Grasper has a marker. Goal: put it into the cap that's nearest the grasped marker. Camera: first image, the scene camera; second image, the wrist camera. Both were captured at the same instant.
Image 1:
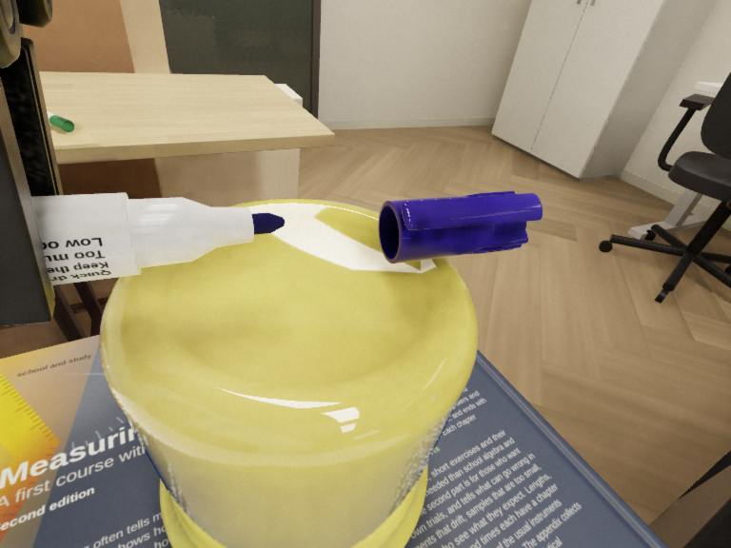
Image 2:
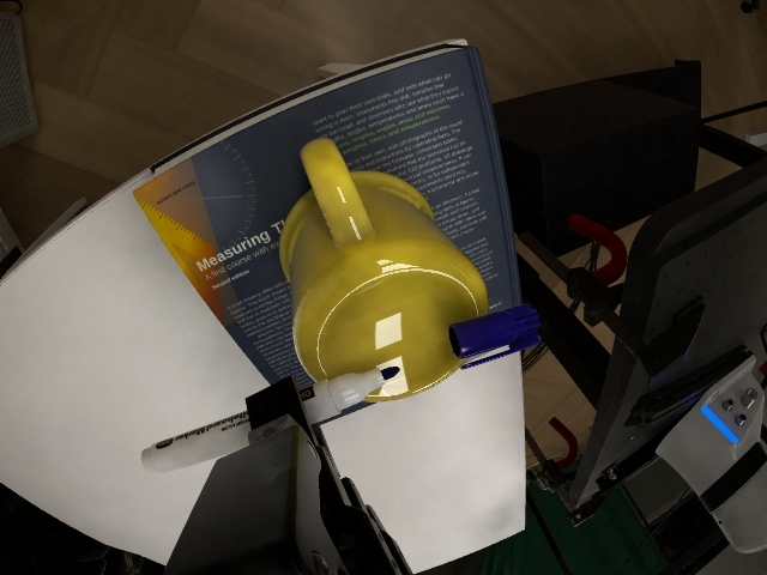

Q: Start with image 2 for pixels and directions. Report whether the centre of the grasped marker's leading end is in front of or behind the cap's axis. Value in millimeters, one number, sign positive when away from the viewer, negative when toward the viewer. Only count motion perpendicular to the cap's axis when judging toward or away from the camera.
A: -3.5
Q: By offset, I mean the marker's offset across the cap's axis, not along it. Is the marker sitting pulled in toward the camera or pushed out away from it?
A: Pulled in toward the camera, 3.5 mm.
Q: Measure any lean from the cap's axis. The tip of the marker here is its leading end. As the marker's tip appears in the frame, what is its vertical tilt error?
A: Tip tilted up
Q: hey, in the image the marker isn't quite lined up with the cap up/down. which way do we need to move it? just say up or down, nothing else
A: up
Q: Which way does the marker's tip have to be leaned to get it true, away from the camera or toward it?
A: Away
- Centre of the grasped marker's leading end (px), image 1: (285, 221)
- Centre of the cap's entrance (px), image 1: (388, 232)
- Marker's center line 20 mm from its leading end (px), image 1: (184, 229)
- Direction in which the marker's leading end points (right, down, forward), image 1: [0.88, -0.14, 0.45]
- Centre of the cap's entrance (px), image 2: (454, 341)
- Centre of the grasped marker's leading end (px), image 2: (399, 368)
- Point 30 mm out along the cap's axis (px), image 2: (384, 360)
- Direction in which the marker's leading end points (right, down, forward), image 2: [0.92, -0.38, 0.10]
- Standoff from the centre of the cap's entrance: 25.3 mm
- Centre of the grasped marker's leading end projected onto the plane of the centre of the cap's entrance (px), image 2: (459, 352)
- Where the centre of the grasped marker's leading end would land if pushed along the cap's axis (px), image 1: (392, 213)
